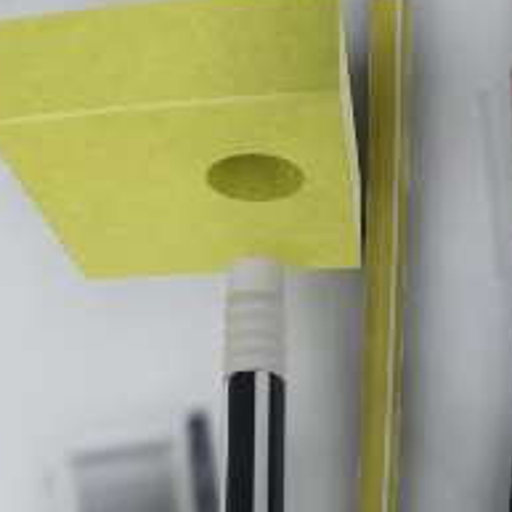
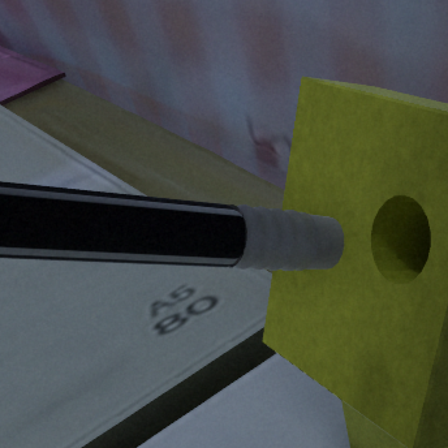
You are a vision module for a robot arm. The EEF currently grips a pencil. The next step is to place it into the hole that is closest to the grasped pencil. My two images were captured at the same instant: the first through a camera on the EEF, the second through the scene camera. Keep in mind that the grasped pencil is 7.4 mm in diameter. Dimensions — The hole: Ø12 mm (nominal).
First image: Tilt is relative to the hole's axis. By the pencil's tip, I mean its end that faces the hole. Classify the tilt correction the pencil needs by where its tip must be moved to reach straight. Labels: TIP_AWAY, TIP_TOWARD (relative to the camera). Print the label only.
TIP_TOWARD
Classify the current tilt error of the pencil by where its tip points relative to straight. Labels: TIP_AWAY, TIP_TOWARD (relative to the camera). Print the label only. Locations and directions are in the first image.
TIP_AWAY
